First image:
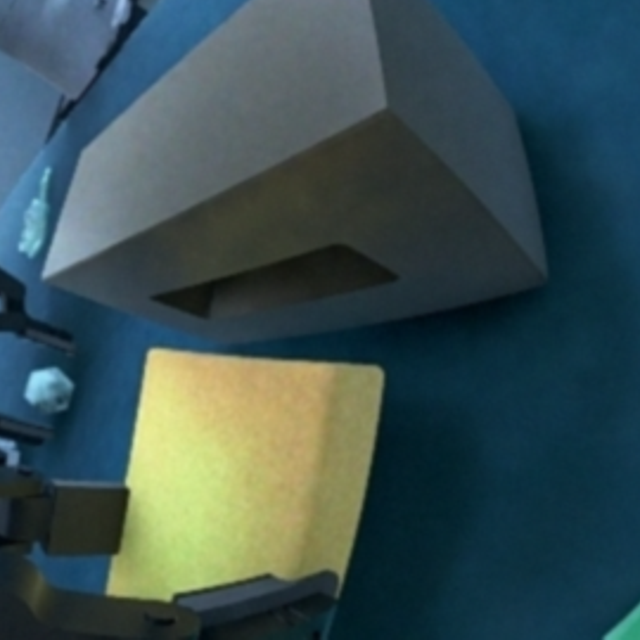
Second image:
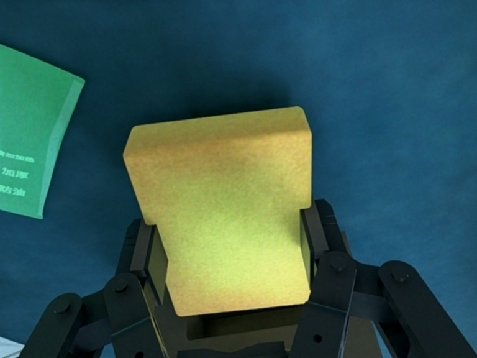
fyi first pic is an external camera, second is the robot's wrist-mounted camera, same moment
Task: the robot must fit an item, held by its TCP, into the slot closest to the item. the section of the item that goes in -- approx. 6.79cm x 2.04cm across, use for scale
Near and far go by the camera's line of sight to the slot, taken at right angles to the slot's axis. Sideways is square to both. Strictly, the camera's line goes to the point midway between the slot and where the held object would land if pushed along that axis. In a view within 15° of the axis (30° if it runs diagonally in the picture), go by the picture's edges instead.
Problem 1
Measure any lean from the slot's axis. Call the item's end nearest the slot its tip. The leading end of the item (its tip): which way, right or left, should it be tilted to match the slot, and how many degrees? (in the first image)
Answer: Right, 2°

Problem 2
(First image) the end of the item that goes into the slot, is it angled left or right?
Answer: left

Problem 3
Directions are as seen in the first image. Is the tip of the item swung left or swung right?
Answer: It's swung left.

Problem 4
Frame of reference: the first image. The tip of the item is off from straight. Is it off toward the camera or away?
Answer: toward

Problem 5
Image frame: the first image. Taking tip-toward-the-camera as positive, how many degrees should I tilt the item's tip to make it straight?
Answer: -10 degrees
